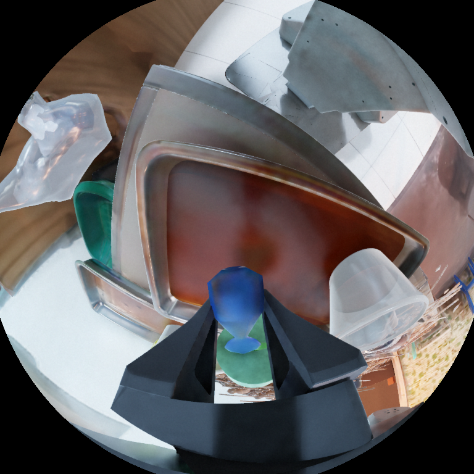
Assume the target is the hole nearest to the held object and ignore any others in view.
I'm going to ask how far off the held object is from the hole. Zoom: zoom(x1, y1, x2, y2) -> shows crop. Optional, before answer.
zoom(190, 270, 300, 380)
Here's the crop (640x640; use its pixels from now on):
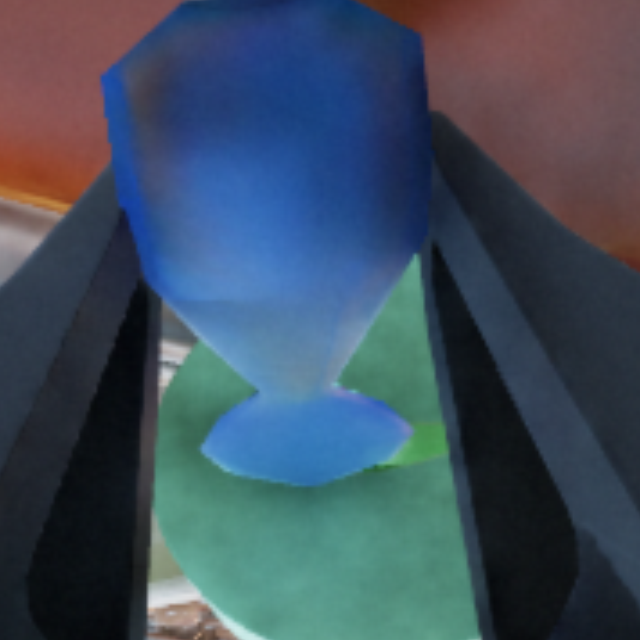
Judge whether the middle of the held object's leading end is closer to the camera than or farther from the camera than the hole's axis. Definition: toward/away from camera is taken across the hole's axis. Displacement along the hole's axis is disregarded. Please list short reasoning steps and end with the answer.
Leading end at [312, 477], hole at [374, 449]
Gap along the axis ≈ 1.4 mm
Pushed straight in, it lands at [312, 479]
Its miss has a component of 26.8 px closer to the camera
Scale that way ≈ 5.06 px/mm
Offset = 26.8 / 5.06 = 5.3 mm
So: Closer
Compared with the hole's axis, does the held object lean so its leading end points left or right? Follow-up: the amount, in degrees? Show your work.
Leading end at [312, 477]
50 mm back along its center line: [299, 373]
If it were straight, that would be at [297, 372]
The difference has a component of 2.3 px right
At about 7.61 px/mm, that's 2.3 / 7.61 = 0.3 mm
Its rear end leans asin(0.3 / 50) = 0° that way
So: 0°
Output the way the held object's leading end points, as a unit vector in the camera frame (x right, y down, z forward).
[0.06, 0.82, 0.57]
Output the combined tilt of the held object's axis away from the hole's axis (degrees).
0°
